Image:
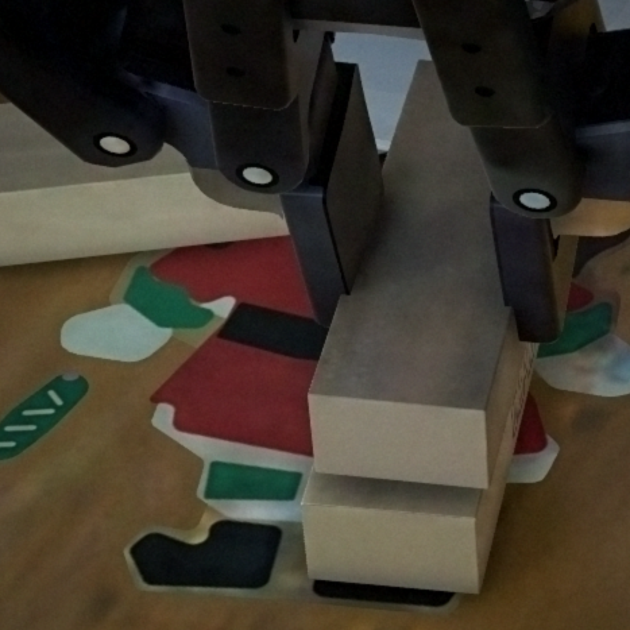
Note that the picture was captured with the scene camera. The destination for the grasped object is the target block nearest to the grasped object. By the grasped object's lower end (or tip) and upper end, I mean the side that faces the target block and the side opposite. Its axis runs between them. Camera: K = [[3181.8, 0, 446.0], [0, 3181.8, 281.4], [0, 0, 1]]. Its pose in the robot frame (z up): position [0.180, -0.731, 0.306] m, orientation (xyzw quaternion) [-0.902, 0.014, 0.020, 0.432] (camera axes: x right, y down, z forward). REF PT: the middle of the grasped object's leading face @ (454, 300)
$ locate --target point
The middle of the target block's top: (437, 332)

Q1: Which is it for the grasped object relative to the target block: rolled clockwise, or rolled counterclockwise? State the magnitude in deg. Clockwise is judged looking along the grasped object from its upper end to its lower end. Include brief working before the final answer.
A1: Across its lower end, its midline runs from (372, 293) to (536, 307)
Matched to the target block, that would run from (372, 293) to (536, 306)
So it's rolled about 1° clockwise
Answer: 1° clockwise
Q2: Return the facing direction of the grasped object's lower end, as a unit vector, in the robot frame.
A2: [0.00, 0.02, -1.00]
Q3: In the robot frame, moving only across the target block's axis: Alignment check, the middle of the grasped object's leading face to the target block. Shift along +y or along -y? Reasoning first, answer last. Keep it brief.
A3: Move right ≈ -2.7 mm, along [1.00, 0.03, 0.00]
Move farther from the camera ≈ -2.7 mm, along [-0.03, 1.00, 0.00]
y: -2.7 × 0.03 + -2.7 × 1.0 = -2.8 mm
Answer: -y
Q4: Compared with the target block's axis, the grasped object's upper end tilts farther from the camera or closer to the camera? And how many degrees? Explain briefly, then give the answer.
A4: Lower end at (454, 300)
10 mm back along its center line: (450, 246)
If it were straight, that would be at (450, 245)
The difference has a component of 0.8 px closer to the camera
At about 4.36 px/mm, that's 0.8 / 4.36 = 0.2 mm
Its upper end leans asin(0.2 / 10) = 1° that way, so its lower end points farther from the camera
Answer: 1° closer
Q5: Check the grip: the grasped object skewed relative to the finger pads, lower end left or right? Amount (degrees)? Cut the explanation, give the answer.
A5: 0°
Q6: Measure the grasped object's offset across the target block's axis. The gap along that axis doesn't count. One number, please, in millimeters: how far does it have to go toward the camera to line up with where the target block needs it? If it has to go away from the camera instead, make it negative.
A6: +2.7 mm
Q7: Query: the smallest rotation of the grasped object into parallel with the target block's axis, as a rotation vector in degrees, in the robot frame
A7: [-1, 0, 0]
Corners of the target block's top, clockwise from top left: (402, 168), (562, 179), (477, 521), (296, 505)
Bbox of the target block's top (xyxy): [296, 168, 562, 521]
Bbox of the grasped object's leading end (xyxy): [314, 134, 578, 490]
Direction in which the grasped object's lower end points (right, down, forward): [0.05, 0.77, 0.64]
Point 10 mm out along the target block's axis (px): (433, 278)
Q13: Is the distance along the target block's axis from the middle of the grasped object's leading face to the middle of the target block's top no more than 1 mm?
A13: No
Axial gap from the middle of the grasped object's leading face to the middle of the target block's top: 3.6 mm
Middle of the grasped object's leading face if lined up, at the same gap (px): (436, 313)
